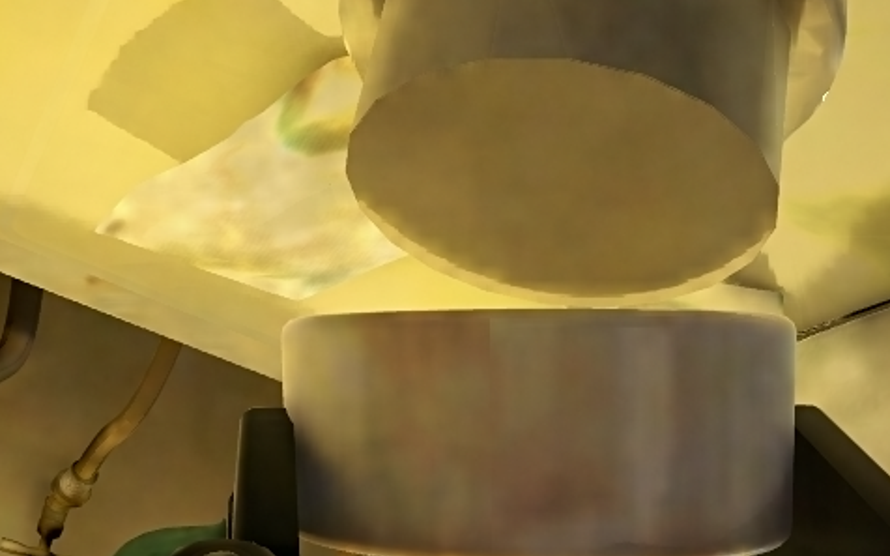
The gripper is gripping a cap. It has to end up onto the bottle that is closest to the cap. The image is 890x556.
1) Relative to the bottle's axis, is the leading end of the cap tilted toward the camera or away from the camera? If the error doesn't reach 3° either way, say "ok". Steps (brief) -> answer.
If it were straight, the cap would be seen about 61° from end-on
It's seen about 88° from end-on
Its tail end leans 88 - 61 = 27° away from the camera, so its leading end points toward the camera
So: toward

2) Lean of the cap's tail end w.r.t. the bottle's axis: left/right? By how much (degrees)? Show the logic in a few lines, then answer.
Leading end at [530, 317]
20 mm back along its center line: [531, 479]
If it were straight, that would be at [504, 464]
The difference has a component of 29.2 px right
At about 8.44 px/mm, that's 29.2 / 8.44 = 3.5 mm
Its tail end leans asin(3.5 / 20) = 10° that way, so its leading end points left
So: 10° right

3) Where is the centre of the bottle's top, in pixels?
[552, 200]

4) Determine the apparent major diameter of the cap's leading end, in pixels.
511

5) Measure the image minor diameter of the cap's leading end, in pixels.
17

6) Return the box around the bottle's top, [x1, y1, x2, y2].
[346, 58, 778, 307]

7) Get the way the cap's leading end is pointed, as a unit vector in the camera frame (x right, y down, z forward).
[0.00, -1.00, 0.03]

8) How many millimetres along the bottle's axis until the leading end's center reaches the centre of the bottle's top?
17.4 mm

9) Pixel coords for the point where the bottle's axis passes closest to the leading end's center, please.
[532, 316]

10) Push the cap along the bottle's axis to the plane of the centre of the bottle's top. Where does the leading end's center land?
[550, 201]
